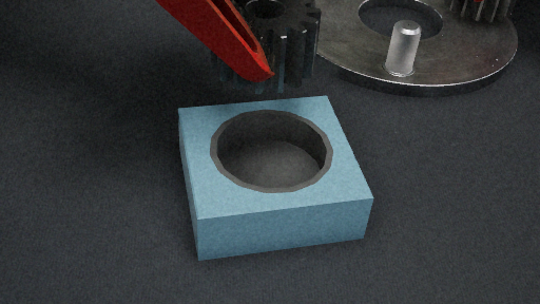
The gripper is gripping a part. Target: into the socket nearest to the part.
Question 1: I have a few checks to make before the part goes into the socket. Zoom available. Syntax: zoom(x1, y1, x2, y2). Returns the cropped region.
zoom(100, 0, 390, 290)
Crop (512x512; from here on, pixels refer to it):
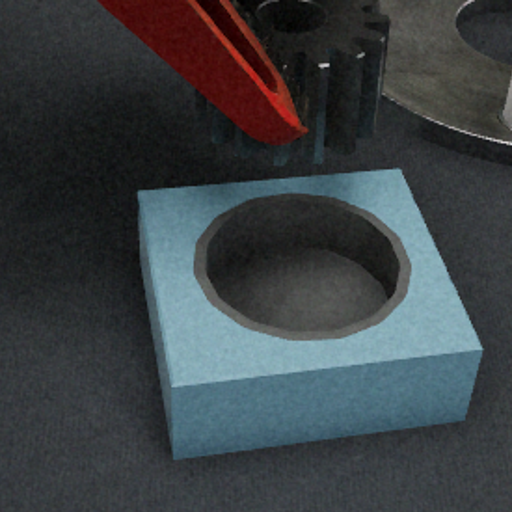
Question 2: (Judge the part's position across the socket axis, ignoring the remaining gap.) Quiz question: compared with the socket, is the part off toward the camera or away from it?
Away from it
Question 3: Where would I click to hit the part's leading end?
(287, 112)
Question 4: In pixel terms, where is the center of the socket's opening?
(302, 261)
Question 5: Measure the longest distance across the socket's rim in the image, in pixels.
194 px
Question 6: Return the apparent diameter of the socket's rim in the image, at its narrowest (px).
130 px
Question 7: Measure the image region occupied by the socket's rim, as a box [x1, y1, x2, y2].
[205, 200, 399, 331]
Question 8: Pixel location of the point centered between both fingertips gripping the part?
(332, 79)
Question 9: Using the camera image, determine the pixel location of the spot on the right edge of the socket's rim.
(400, 269)
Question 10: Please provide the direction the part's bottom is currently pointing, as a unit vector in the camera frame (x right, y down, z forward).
[-0.05, 0.74, 0.67]
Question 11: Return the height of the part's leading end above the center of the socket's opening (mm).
25.5 mm
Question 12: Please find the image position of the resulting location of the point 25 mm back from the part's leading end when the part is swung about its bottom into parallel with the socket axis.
(293, 15)
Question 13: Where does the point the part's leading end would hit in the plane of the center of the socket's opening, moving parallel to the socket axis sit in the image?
(281, 198)
